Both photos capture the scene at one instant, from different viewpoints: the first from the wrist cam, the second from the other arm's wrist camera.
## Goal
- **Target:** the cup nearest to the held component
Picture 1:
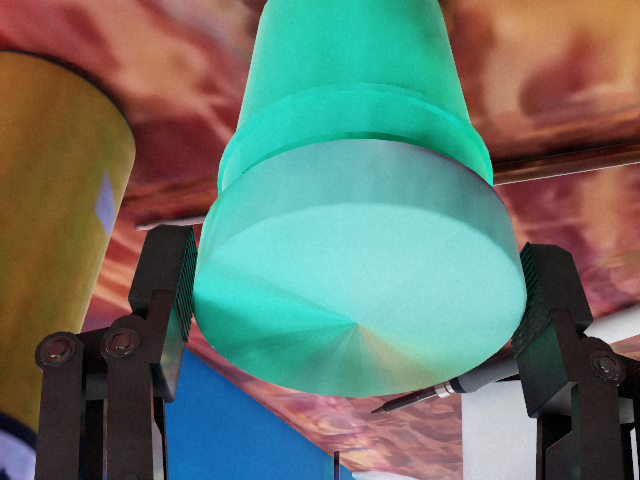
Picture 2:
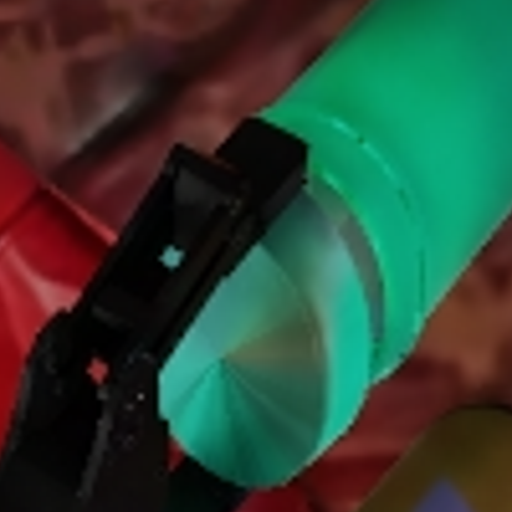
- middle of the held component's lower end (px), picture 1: (355, 262)
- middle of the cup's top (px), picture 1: (354, 231)
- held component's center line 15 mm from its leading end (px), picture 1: (357, 321)
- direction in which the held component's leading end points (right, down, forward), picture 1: [0.02, -0.74, 0.67]
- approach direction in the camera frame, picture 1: [0.02, -0.79, 0.61]
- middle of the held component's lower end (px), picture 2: (264, 313)
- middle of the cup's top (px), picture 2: (290, 286)
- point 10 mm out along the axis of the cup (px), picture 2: (264, 317)
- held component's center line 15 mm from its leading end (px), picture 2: (221, 356)
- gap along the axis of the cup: 9.1 mm
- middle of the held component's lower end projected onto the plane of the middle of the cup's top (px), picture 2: (288, 285)
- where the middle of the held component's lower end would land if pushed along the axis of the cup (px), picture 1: (354, 229)
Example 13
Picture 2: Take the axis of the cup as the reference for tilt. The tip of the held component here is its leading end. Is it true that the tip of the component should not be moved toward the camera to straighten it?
Yes
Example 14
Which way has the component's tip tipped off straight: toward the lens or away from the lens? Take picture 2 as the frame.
Toward the lens, by 2°.
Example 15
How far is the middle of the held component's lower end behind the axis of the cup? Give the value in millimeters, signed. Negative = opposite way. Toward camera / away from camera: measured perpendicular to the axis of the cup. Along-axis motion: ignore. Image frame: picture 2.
0.3
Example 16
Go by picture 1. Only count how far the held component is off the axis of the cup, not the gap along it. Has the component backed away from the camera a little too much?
No
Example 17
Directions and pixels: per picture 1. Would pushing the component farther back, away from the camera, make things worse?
No
